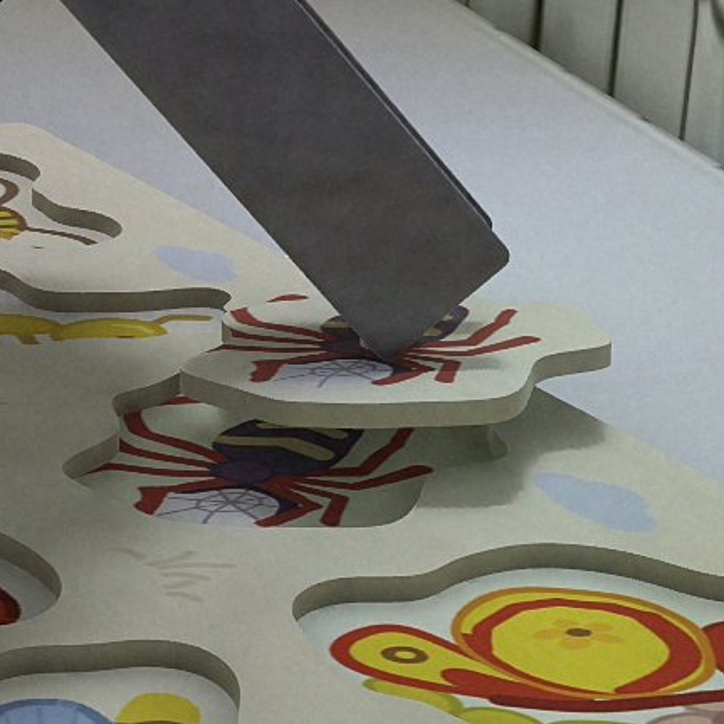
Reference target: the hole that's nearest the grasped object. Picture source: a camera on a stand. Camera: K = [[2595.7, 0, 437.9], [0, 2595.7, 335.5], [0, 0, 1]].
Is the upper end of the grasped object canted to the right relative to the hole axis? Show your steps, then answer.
Lower end at (386, 362)
10 mm back along its center line: (386, 294)
If it were straight, that would be at (389, 295)
The difference has a component of 3.4 px to the left
At about 7.07 px/mm, that's 3.4 / 7.07 = 0.5 mm
Its upper end leans asin(0.5 / 10) = 3° that way, so its lower end points to the right
Answer: No
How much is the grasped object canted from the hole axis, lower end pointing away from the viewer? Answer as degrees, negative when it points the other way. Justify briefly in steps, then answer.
Lower end at (386, 362)
10 mm back along its center line: (386, 294)
If it were straight, that would be at (389, 295)
The difference has a component of 1.2 px away from the viewer
At about 2.1 px/mm, that's 1.2 / 2.1 = 0.6 mm
Its upper end leans asin(0.6 / 10) = 3° that way, so its lower end points toward the viewer
Answer: -3
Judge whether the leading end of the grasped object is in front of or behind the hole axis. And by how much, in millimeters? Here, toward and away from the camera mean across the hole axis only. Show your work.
Lower end at (386, 362), hole at (280, 440)
Gap along the axis ≈ 8.9 mm
Pushed straight in, it lands at (383, 421)
Its miss has a component of 23.3 px away from the viewer
Scale that way ≈ 2.45 px/mm
Offset = 23.3 / 2.45 = 9.5 mm
Answer: 9.5 mm behind
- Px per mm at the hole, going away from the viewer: 2.5
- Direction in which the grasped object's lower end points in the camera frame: [0.00, 0.97, 0.26]
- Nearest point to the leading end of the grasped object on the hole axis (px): (282, 380)
